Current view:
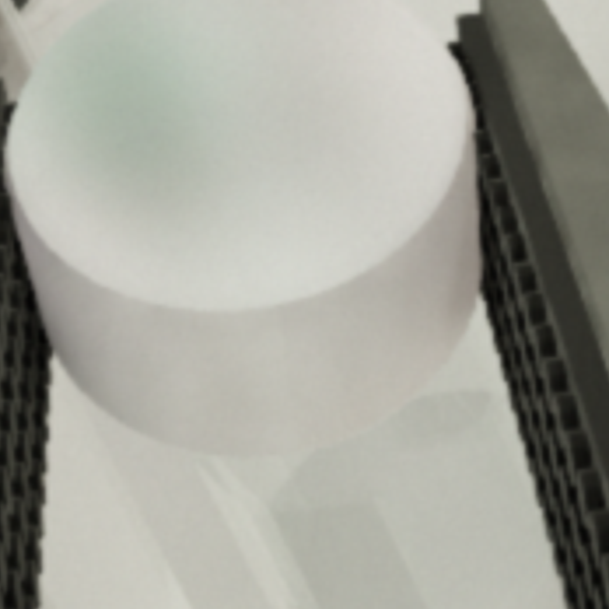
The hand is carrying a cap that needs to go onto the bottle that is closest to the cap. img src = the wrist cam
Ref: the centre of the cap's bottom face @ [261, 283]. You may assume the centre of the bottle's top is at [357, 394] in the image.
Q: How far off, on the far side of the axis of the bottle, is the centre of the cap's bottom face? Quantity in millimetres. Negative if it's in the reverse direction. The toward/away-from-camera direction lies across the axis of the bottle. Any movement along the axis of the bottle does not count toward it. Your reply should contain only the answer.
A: 1
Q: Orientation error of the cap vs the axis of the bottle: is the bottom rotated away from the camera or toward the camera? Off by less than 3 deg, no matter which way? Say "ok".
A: away
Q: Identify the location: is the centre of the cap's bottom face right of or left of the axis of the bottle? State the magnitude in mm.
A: 3 mm left
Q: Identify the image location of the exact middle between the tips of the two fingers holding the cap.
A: [246, 167]
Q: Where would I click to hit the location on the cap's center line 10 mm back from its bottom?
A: [248, 200]
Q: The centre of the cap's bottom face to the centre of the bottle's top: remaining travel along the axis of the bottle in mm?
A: 12 mm
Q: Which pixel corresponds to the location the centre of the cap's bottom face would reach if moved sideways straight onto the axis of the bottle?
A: [300, 272]
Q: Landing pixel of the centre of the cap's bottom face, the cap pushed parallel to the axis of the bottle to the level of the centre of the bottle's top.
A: [319, 404]
